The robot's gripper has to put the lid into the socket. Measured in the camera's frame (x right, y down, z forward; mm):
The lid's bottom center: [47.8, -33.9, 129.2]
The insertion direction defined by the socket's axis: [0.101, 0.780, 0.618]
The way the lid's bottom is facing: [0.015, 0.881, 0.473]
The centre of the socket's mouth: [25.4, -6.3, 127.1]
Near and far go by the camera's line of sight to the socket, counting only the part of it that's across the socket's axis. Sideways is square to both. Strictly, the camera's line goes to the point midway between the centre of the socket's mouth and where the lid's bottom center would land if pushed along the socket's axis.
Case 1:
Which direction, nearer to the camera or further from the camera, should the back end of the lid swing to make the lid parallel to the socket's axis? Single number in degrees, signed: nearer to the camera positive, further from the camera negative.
11
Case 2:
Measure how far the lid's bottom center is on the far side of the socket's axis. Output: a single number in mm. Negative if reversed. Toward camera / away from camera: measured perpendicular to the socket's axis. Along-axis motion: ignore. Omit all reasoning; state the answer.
24.3
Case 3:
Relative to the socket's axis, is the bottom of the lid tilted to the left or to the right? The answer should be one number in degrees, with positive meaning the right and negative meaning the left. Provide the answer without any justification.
-2
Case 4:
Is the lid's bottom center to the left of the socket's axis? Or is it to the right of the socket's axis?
right
